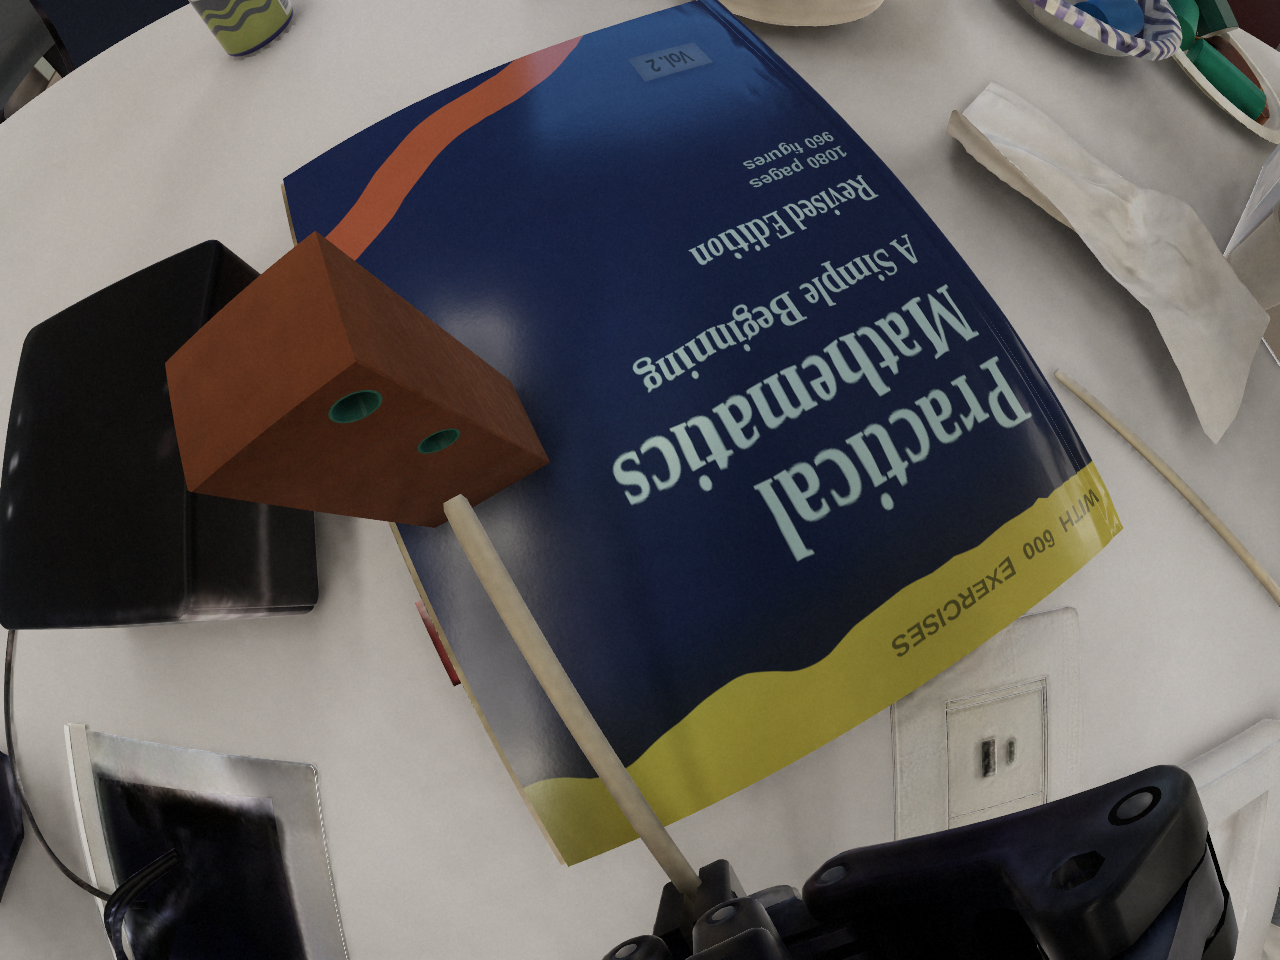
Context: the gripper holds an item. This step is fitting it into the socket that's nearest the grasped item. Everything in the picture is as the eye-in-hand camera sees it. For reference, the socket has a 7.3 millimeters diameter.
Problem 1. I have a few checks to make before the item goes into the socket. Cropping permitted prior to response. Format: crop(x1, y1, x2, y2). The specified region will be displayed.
crop(260, 360, 560, 660)
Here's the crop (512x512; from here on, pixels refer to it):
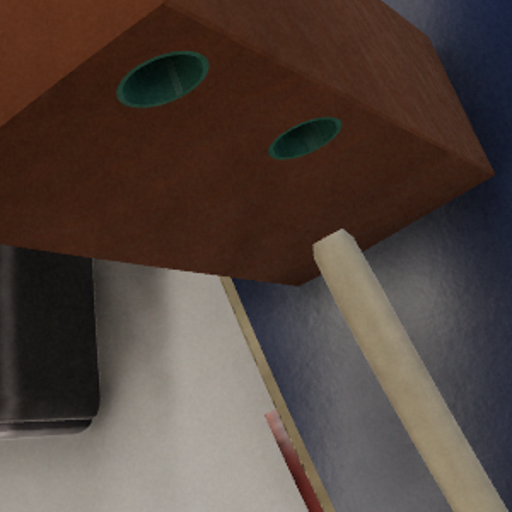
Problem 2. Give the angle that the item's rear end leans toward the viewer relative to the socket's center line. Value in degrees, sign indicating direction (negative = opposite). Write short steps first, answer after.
If it were straight, the item would be seen about 73° from end-on
It's seen about 90° from end-on
Its rear end leans 90 - 73 = 17° away from the viewer, so its leading end points toward the viewer
=> -17
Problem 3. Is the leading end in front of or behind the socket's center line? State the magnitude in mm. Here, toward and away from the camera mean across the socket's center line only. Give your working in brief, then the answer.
Leading end at (327, 236), socket at (305, 138)
Gap along the axis ≈ 12.3 mm
Pushed straight in, it lands at (282, 128)
Its miss has a component of 18.2 px toward the viewer
Scale that way ≈ 3.83 px/mm
Offset = 18.2 / 3.83 = 4.8 mm
=> In front, 4.8 mm
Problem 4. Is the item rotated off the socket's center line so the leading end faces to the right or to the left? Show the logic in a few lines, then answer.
Leading end at (327, 236)
20 mm back along its center line: (425, 416)
If it were straight, that would be at (413, 424)
The difference has a component of 14.4 px to the right
At about 10.34 px/mm, that's 14.4 / 10.34 = 1.4 mm
Its rear end leans asin(1.4 / 20) = 4° that way, so its leading end points to the left
=> Left
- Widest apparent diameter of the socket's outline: 70 px
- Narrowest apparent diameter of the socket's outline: 27 px
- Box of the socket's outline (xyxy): [272, 119, 337, 157]
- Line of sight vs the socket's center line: 67 degrees
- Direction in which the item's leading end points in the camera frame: [-0.45, -0.89, -0.11]
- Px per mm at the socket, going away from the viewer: 3.7
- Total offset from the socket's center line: 5.1 mm
